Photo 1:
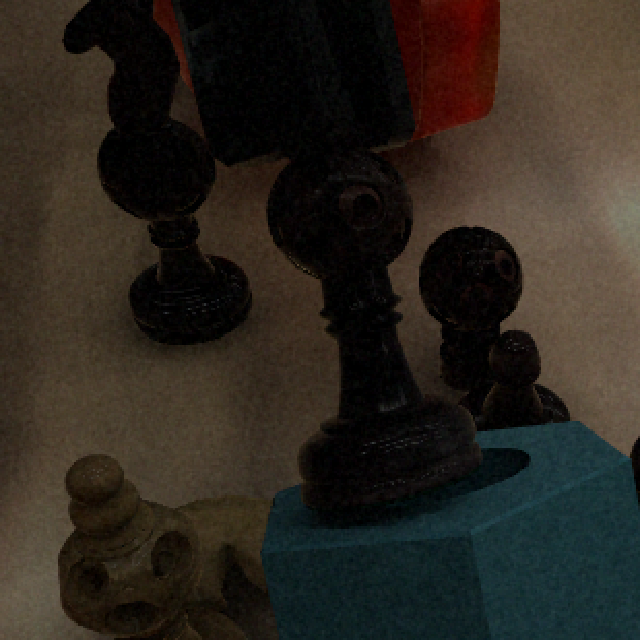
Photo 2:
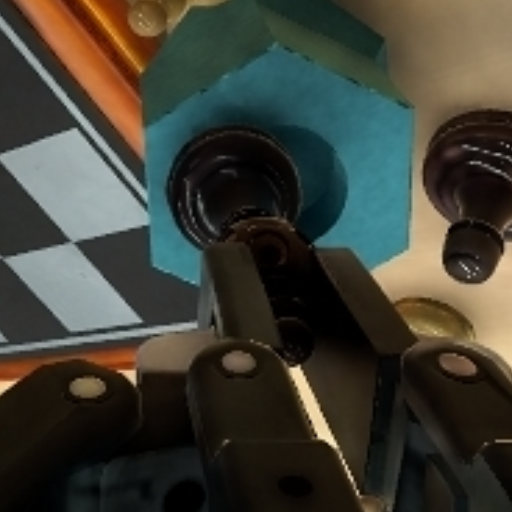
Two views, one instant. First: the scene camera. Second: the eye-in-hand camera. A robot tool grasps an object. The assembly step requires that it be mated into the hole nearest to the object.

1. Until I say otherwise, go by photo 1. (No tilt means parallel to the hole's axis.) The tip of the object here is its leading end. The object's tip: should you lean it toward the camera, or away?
away
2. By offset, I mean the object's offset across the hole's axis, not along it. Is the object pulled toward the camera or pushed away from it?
pulled
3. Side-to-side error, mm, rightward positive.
-7.7 mm
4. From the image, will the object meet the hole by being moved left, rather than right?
No
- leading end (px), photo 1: [395, 482]
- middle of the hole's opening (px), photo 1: [444, 475]
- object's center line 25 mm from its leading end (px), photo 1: [364, 328]
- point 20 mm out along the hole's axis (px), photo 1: [421, 360]
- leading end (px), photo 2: [230, 185]
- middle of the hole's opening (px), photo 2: [279, 190]
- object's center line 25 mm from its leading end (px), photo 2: [247, 235]
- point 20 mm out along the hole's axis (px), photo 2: [294, 230]
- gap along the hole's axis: 2.7 mm
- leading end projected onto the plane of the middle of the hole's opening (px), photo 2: [229, 180]
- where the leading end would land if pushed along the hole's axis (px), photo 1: [399, 498]
